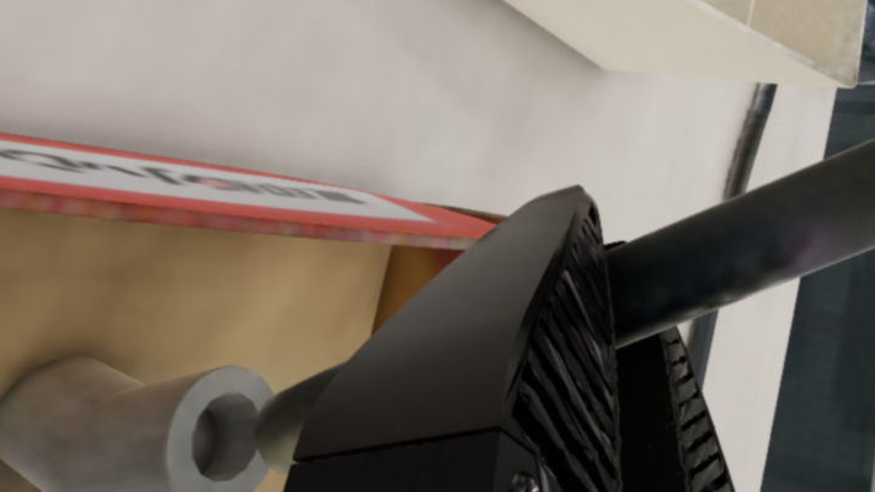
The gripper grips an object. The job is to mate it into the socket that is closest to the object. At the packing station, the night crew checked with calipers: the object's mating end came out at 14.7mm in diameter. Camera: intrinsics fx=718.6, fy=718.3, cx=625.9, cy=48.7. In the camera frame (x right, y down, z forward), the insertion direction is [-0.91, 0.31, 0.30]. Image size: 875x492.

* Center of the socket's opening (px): (227, 435)
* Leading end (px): (278, 434)
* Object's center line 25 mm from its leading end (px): (393, 387)
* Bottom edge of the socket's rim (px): (226, 481)
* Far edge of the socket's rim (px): (261, 429)
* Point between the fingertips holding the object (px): (590, 221)
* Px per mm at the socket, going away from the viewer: 4.5
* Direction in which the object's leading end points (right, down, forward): [-0.89, 0.42, 0.18]
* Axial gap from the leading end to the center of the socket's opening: 20 mm
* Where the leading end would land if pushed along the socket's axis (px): (195, 450)

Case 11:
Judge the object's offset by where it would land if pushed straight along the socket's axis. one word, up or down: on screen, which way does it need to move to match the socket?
up

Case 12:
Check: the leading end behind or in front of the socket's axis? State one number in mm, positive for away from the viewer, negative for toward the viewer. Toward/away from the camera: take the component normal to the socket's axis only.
-7

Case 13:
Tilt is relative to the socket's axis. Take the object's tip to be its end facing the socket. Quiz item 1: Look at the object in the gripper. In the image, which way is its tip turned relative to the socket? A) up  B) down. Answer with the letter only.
B

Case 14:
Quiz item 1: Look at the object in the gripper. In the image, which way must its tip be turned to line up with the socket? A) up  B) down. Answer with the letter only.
A

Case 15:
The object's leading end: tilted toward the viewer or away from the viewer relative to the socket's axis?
Toward

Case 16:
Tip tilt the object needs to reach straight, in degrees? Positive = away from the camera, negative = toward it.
+3°
